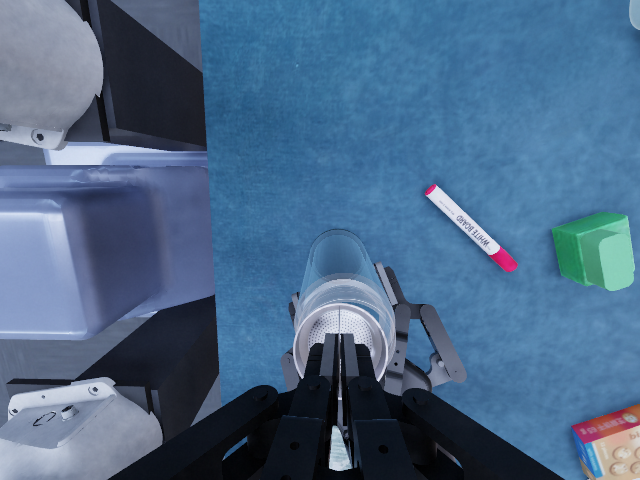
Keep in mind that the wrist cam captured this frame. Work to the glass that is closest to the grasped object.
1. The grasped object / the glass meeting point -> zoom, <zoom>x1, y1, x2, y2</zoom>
<zoom>240, 230, 450, 440</zoom>
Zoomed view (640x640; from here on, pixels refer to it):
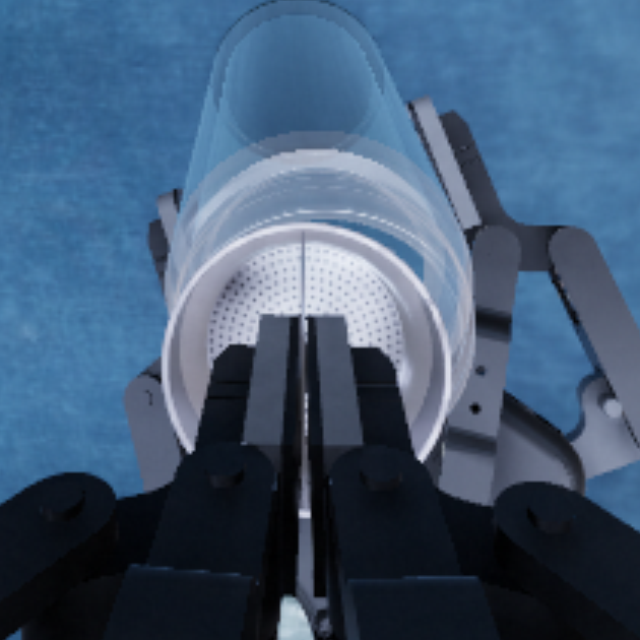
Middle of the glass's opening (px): [323, 345]
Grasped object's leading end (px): [304, 343]
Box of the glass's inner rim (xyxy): [188, 220, 461, 460]
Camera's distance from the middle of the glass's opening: 18.9 cm
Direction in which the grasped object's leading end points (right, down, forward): [0.06, 0.05, 1.00]
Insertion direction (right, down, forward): [0.03, -0.23, 0.97]
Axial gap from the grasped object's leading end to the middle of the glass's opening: 9 mm
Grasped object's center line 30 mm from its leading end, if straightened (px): [312, 453]
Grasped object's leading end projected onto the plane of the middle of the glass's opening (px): [302, 316]

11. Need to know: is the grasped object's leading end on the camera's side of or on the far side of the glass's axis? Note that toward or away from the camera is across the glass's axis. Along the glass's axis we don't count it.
Camera's side

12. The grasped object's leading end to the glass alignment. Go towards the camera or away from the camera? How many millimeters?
Away, 7 mm

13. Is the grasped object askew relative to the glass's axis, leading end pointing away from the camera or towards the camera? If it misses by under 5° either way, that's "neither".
Away
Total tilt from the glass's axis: 16°
